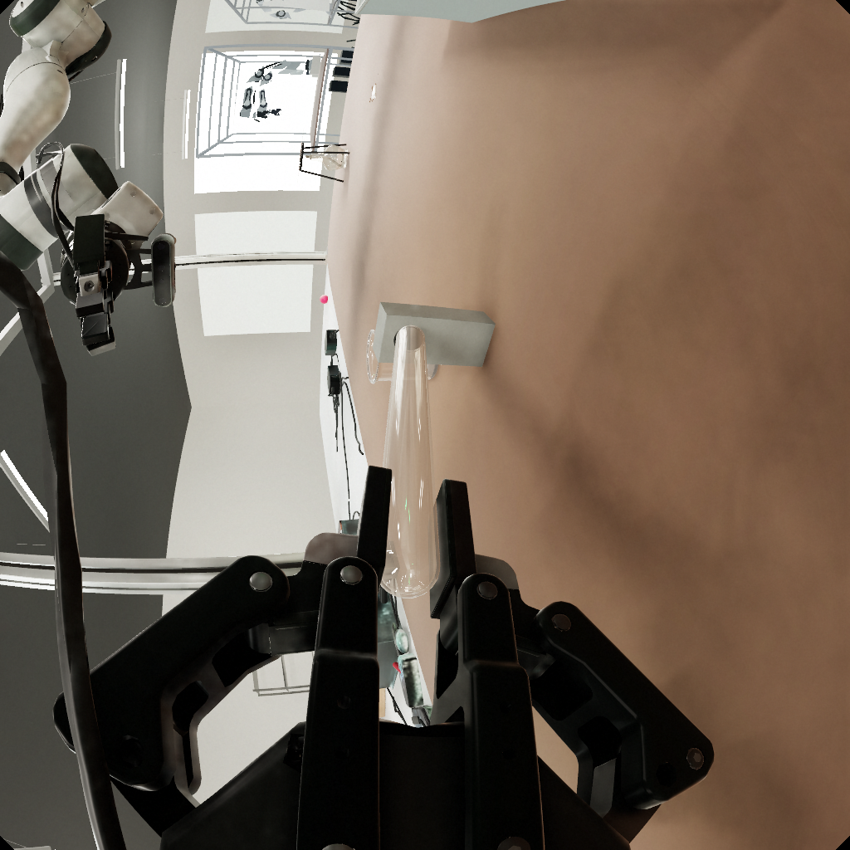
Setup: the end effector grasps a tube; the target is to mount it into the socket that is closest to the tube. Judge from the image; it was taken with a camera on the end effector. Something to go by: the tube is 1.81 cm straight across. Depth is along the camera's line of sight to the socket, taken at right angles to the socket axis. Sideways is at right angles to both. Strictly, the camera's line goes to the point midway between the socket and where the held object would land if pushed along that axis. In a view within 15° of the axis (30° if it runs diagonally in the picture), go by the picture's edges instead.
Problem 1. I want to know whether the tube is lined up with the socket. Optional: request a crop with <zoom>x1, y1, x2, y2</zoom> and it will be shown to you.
<zoom>360, 280, 480, 400</zoom>
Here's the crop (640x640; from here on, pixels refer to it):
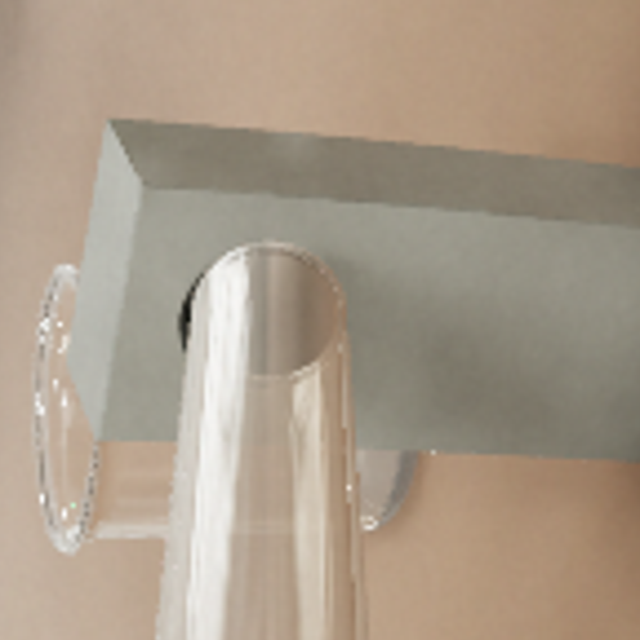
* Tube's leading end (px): [269, 313]
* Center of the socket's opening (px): [258, 317]
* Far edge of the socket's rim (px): [292, 377]
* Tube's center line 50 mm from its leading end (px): [265, 494]
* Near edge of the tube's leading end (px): [235, 247]
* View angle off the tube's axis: 20°
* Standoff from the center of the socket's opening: 0.27 cm
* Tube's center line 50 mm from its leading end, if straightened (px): [398, 540]
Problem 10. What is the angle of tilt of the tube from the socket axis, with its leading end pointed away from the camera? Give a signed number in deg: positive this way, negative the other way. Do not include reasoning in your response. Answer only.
13
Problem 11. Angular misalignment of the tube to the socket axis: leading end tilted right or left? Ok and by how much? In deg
Right, 10°
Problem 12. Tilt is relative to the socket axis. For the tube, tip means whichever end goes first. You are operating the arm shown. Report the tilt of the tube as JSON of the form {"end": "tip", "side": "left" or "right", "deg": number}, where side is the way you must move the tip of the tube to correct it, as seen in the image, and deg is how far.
{"end": "tip", "side": "left", "deg": 10}
